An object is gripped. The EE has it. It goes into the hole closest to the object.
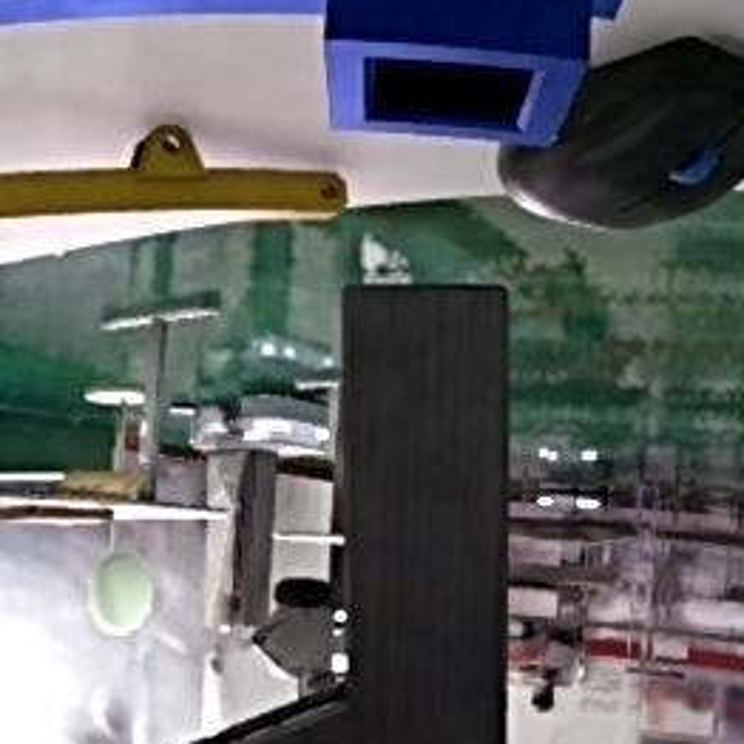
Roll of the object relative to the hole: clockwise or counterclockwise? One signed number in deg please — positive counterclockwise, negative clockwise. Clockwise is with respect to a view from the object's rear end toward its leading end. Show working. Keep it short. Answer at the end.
Across its leading end, its midline runs from (342, 297) to (500, 298)
Matched to the hole, that would run from (342, 297) to (500, 298)
So it's rolled about 0°
Final answer: 0

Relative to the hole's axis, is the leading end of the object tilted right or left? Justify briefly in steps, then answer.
Leading end at (421, 297)
50 mm back along its center line: (423, 678)
If it were straight, that would be at (396, 679)
The difference has a component of 26.4 px right
At about 7.73 px/mm, that's 26.4 / 7.73 = 3.4 mm
Its rear end leans asin(3.4 / 50) = 4° that way, so its leading end points left
Final answer: Left

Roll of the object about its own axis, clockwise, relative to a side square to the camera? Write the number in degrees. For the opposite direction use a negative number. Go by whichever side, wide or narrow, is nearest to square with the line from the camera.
3
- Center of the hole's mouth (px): (448, 95)
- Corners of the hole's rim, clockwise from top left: (368, 58), (540, 72), (519, 131), (367, 119)
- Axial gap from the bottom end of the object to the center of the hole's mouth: 30.0 mm
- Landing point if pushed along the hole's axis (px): (436, 89)
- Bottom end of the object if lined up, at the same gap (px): (434, 301)
